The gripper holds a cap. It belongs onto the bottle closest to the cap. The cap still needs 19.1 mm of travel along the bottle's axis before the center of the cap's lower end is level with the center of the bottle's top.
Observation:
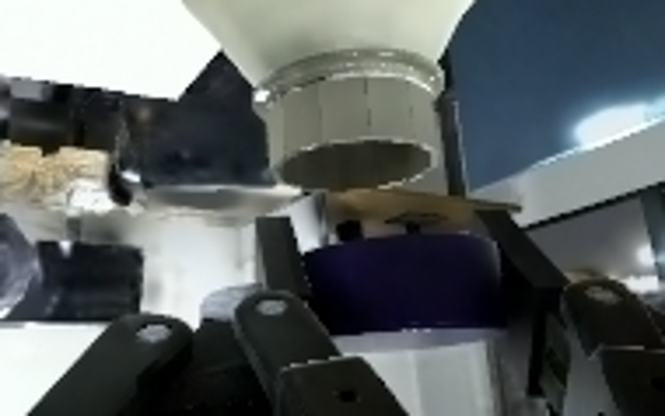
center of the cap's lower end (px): (389, 255)
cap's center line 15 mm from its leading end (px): (398, 332)
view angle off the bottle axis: 72°
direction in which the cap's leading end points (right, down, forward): [-0.04, -0.94, 0.33]
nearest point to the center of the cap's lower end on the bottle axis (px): (363, 258)
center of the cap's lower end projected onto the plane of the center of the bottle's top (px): (379, 165)
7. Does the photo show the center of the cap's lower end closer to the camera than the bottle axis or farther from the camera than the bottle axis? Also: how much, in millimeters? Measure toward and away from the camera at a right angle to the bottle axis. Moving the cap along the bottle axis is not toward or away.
Unclear from this view: probably between 7.0 mm closer and 3.0 mm farther. A closer look or another angle would help.
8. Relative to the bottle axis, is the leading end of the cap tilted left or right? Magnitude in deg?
0°
